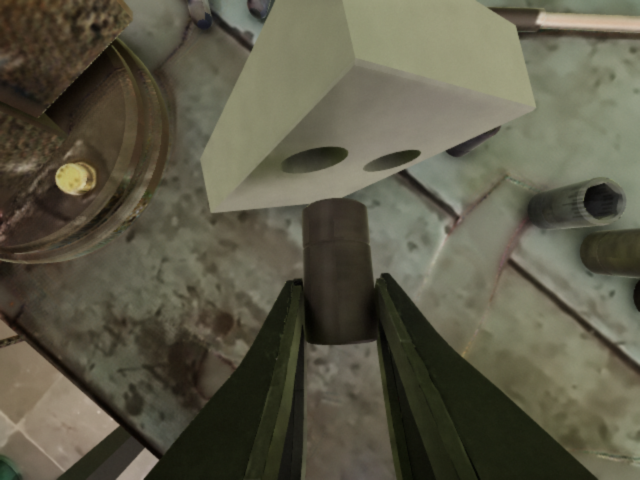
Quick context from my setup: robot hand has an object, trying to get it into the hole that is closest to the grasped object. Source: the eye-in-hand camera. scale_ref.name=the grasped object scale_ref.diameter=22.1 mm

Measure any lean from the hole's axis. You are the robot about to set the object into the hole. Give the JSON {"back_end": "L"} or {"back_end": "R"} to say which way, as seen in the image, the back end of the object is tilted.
{"back_end": "L"}
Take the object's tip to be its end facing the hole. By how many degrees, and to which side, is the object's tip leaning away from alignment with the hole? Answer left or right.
9 degrees, right
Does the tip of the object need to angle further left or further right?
Further left
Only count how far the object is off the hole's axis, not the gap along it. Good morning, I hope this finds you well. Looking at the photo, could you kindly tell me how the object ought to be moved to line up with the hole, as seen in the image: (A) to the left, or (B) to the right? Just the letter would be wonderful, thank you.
A
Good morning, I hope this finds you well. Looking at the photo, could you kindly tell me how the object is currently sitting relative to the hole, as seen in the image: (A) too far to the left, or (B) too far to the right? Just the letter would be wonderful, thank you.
B
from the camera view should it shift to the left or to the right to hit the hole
to the left
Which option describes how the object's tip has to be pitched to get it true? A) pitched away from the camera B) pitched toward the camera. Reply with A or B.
B
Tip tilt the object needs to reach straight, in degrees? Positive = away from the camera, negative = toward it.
-13°
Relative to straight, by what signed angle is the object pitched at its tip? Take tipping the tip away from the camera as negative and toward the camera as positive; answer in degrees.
-13°
